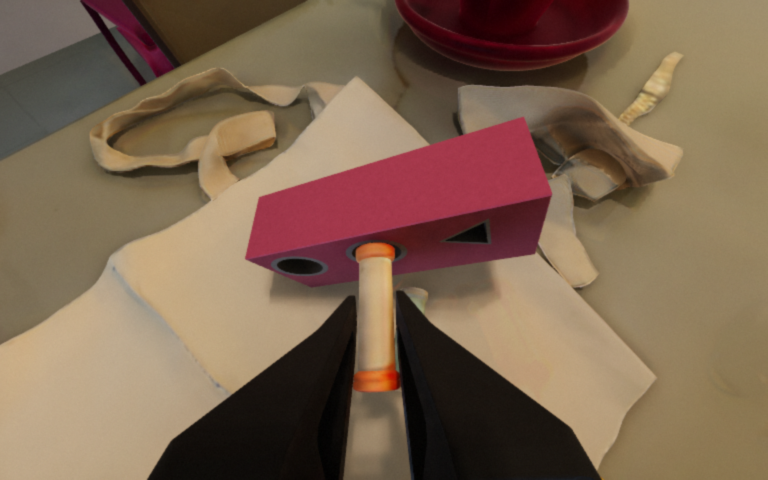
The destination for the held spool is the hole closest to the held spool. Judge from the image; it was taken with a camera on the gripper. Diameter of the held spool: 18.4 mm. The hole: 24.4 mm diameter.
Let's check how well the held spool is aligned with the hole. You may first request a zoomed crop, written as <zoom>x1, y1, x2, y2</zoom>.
<zoom>270, 200, 480, 410</zoom>
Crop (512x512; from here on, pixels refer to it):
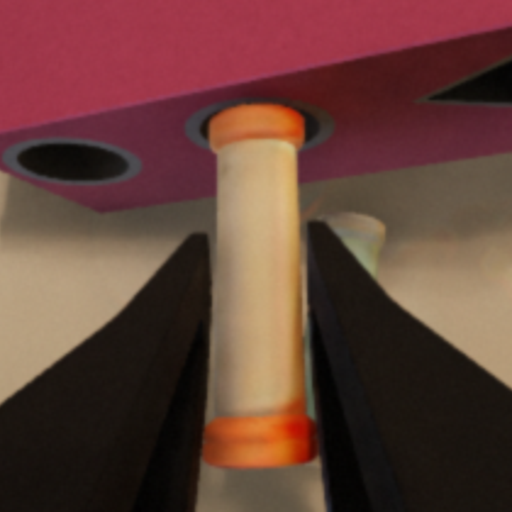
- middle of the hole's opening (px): (259, 129)
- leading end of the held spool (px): (256, 119)
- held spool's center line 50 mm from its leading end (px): (260, 405)
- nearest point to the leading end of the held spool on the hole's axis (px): (259, 131)
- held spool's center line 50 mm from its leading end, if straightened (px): (258, 405)
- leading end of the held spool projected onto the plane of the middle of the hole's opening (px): (256, 117)
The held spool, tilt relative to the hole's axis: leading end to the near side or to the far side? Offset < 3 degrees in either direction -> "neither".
neither
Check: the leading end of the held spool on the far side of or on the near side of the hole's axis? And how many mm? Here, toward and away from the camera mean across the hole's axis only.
near side, 5.8 mm
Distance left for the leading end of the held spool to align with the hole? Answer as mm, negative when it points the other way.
-0.7
